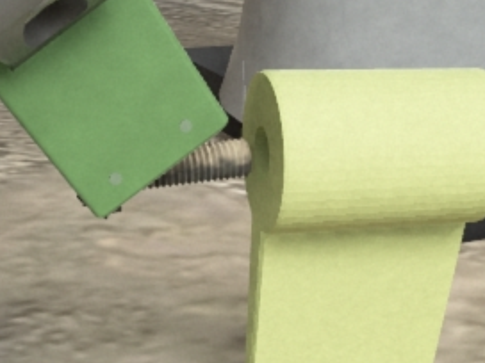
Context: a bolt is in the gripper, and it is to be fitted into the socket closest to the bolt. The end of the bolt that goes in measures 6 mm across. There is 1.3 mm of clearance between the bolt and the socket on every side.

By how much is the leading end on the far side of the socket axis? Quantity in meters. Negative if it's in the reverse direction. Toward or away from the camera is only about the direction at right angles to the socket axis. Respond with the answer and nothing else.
0.000

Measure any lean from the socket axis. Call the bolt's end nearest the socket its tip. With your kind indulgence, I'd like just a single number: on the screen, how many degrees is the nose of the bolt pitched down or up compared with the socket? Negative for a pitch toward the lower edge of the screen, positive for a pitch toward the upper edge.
+5°

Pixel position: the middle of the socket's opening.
(261, 154)

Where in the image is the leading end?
(247, 157)

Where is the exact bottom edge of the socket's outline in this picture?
(262, 182)

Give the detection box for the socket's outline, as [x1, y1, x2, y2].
[254, 125, 269, 182]

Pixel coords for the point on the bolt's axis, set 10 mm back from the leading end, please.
(183, 164)

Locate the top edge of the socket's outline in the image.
(260, 125)

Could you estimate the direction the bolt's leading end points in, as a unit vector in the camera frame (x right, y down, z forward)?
[0.95, -0.18, 0.24]

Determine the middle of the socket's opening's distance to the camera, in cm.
14.5 cm

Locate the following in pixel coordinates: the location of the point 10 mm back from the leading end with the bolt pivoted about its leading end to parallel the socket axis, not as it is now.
(183, 159)

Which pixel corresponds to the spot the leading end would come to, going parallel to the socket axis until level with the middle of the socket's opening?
(261, 156)

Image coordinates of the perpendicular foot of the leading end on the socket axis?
(247, 154)
